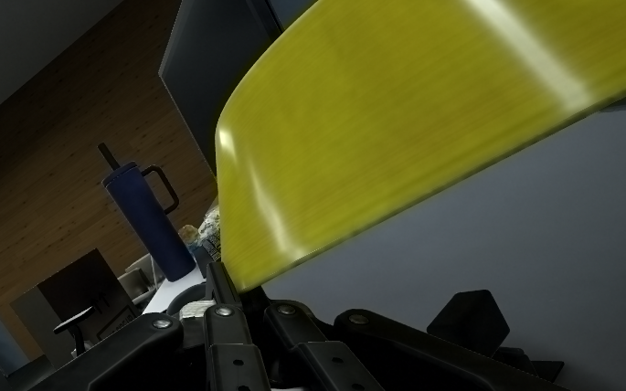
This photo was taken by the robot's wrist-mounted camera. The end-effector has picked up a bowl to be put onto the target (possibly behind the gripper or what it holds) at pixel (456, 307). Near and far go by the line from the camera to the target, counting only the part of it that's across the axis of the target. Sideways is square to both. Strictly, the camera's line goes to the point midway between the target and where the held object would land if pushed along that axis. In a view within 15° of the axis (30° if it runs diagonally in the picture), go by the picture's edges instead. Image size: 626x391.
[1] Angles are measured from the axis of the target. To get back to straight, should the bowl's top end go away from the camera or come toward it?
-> Toward

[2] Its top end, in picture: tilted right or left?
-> left

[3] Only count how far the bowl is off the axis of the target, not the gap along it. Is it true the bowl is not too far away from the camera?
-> Yes

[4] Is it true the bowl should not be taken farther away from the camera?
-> No

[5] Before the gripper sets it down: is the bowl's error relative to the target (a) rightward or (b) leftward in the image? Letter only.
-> a
